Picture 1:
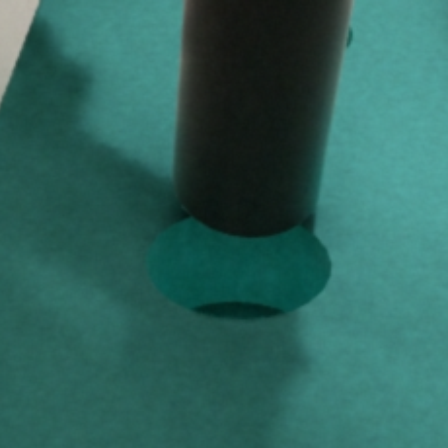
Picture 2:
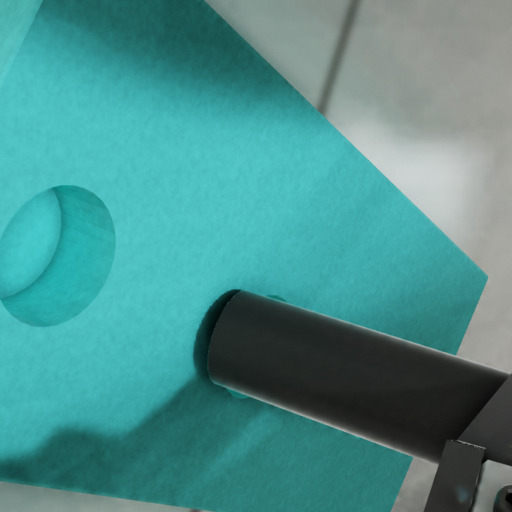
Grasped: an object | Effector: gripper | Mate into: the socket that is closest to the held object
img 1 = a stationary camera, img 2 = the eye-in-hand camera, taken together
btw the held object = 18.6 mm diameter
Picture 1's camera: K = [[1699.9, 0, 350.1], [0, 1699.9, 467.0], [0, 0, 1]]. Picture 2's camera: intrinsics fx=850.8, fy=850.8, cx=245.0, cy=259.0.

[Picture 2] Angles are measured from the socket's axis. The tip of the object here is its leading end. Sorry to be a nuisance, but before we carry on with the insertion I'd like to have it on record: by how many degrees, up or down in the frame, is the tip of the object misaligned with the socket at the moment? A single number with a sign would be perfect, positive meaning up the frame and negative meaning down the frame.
-5°
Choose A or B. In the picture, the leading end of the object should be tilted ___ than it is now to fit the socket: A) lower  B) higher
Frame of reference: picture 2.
B
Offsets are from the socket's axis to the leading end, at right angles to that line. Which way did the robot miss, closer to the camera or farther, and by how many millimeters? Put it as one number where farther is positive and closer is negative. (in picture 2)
-14 mm
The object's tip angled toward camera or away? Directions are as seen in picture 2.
toward
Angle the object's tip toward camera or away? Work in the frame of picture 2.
away
